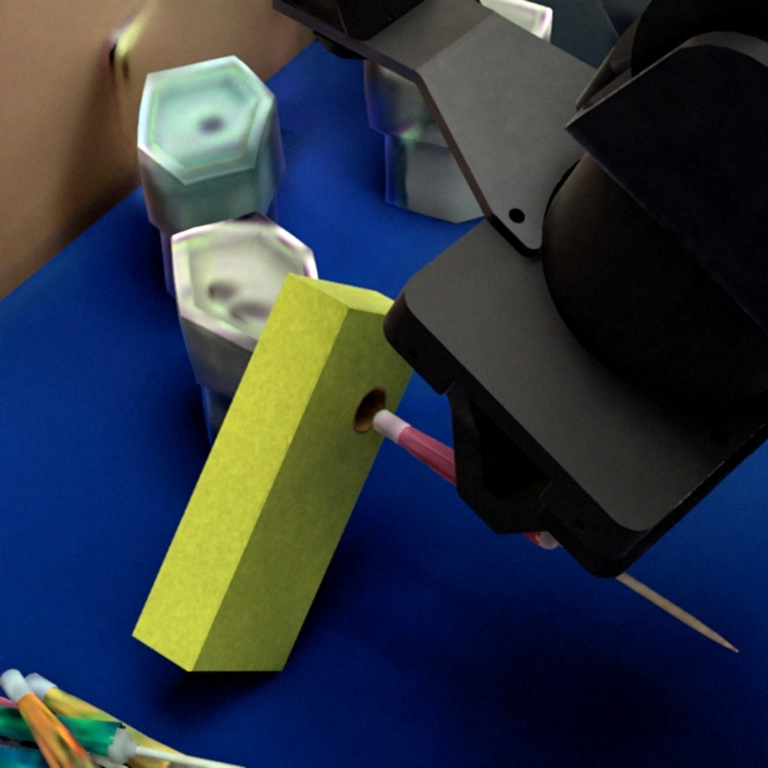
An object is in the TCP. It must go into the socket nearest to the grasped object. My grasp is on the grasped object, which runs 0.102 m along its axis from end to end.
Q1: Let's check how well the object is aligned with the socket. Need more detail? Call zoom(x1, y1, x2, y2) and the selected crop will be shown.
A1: zoom(340, 390, 480, 530)
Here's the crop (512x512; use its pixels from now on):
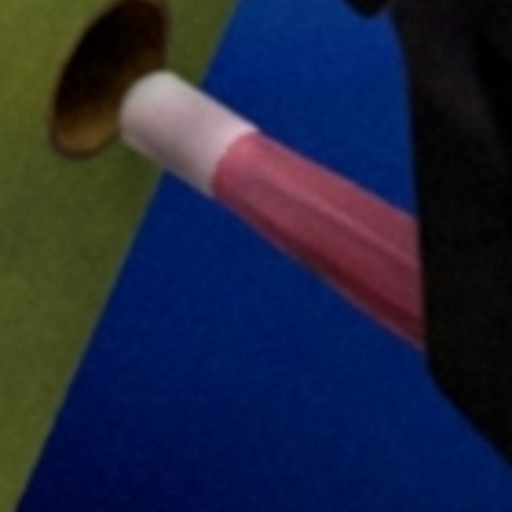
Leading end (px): (135, 99)
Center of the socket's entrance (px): (109, 73)
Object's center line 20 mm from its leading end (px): (379, 259)
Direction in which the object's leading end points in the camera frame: [-0.76, -0.49, 0.44]
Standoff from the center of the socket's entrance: 1.6 mm
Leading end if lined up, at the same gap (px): (128, 84)
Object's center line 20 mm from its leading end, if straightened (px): (381, 236)
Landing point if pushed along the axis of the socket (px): (115, 88)

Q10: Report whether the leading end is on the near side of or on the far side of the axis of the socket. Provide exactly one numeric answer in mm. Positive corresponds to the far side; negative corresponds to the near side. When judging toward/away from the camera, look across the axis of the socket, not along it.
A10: +1.6

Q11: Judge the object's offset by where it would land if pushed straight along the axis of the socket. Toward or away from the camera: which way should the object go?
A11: Toward the camera

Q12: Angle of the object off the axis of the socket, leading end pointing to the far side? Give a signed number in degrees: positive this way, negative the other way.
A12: -4

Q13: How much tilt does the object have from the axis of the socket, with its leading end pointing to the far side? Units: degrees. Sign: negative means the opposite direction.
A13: -4

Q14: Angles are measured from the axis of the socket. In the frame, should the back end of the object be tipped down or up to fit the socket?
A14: up
